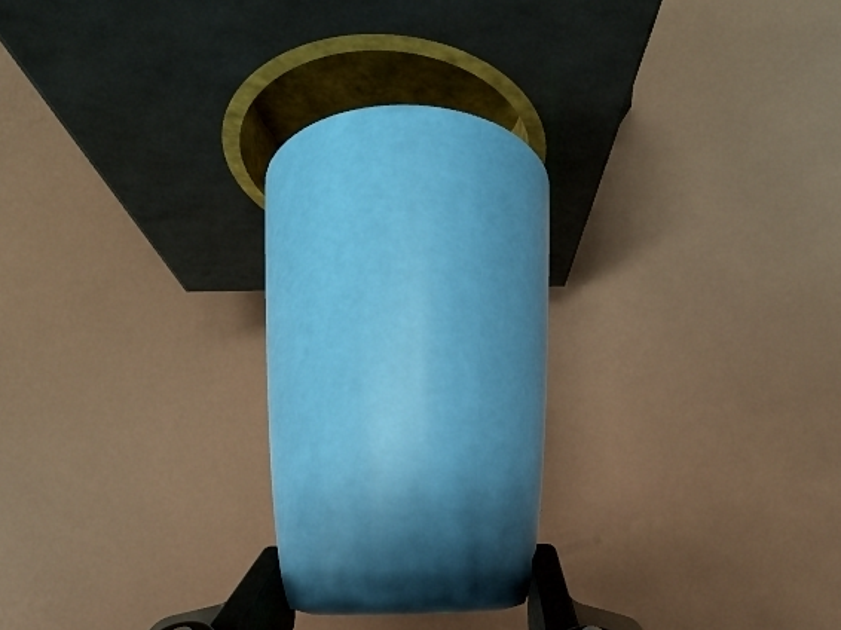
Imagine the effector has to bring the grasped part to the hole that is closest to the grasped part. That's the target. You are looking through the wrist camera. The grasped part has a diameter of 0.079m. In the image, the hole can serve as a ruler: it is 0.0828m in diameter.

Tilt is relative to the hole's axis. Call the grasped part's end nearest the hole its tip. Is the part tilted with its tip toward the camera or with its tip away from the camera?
It's tilted 4° with its tip toward the camera.
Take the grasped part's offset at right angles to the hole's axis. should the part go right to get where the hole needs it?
no
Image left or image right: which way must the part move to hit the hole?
Image left
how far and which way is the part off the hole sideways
6.3 mm right
